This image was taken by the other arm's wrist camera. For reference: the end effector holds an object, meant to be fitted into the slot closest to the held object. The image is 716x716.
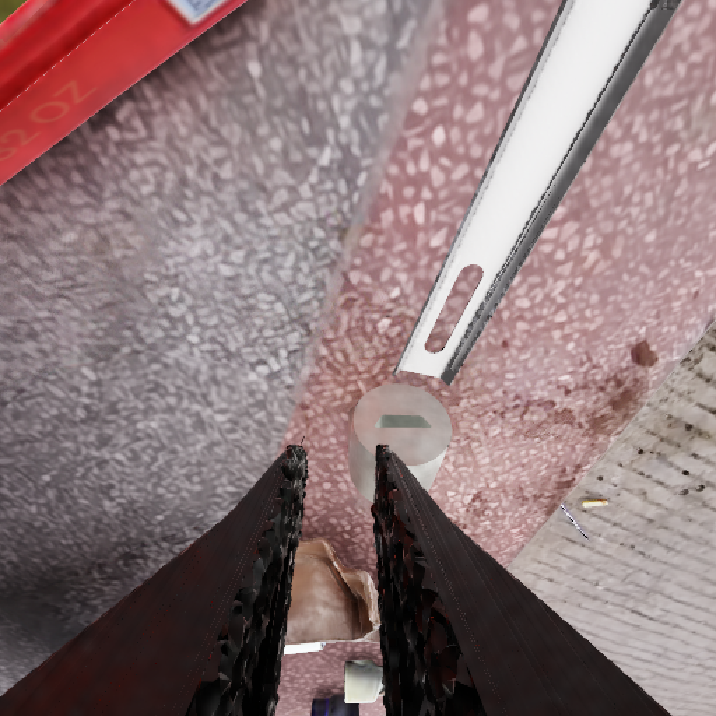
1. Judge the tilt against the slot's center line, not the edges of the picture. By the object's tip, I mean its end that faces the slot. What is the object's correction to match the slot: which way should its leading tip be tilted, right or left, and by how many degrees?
Right, 10 degrees

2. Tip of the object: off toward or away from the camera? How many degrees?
Toward, 9°

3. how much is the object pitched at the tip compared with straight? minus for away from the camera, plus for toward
+9°

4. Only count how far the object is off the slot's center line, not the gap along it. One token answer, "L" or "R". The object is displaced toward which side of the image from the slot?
R

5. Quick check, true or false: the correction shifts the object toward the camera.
True
